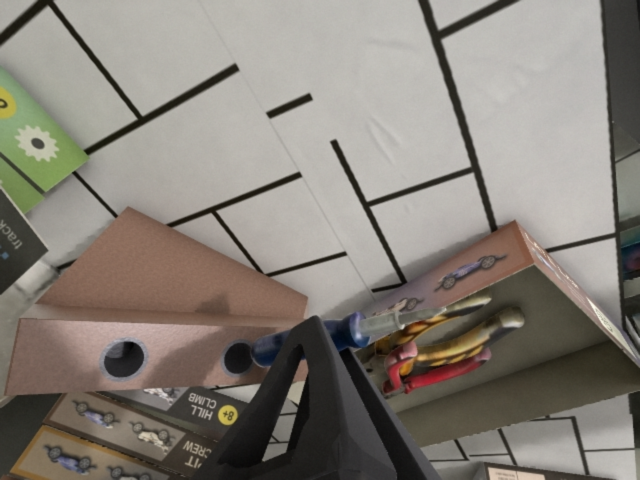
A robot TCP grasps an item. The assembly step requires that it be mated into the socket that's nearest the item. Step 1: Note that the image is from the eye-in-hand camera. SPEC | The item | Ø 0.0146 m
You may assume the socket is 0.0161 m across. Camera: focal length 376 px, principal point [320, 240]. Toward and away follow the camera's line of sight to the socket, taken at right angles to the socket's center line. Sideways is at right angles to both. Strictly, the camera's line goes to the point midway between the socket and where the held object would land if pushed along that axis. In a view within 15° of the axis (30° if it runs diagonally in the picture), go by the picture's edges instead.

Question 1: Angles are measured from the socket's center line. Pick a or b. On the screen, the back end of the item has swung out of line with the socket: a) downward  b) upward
b
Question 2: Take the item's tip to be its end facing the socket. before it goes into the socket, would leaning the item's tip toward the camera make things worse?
yes
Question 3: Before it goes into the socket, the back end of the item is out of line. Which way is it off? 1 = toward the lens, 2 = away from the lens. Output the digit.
2
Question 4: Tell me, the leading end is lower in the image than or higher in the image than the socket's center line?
Higher
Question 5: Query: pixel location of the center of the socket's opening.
[239, 358]
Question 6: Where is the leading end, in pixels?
[257, 353]
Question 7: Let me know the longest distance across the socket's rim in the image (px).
33
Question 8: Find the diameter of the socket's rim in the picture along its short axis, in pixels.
27
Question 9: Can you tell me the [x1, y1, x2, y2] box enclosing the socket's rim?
[224, 342, 253, 373]
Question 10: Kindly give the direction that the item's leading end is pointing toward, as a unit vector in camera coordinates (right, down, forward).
[-0.73, 0.33, 0.60]
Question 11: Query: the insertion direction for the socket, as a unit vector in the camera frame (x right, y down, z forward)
[-0.53, 0.04, 0.85]
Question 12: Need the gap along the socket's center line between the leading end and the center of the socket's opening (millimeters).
16
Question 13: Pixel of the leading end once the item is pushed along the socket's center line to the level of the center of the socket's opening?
[246, 347]
